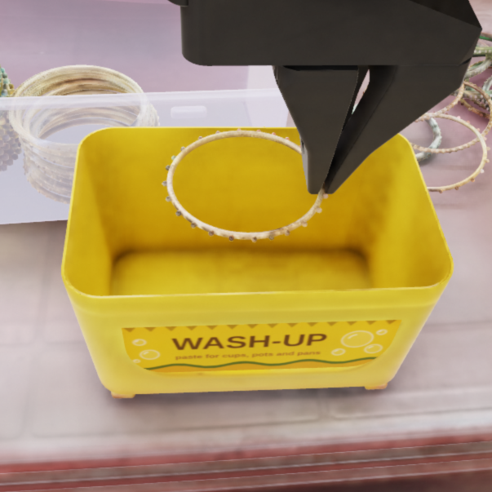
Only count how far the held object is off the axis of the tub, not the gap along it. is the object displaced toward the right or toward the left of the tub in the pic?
toward the left
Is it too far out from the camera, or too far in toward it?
Too far out from the camera, 5 mm.
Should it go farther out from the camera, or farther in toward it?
Farther in toward the camera, 5 mm.
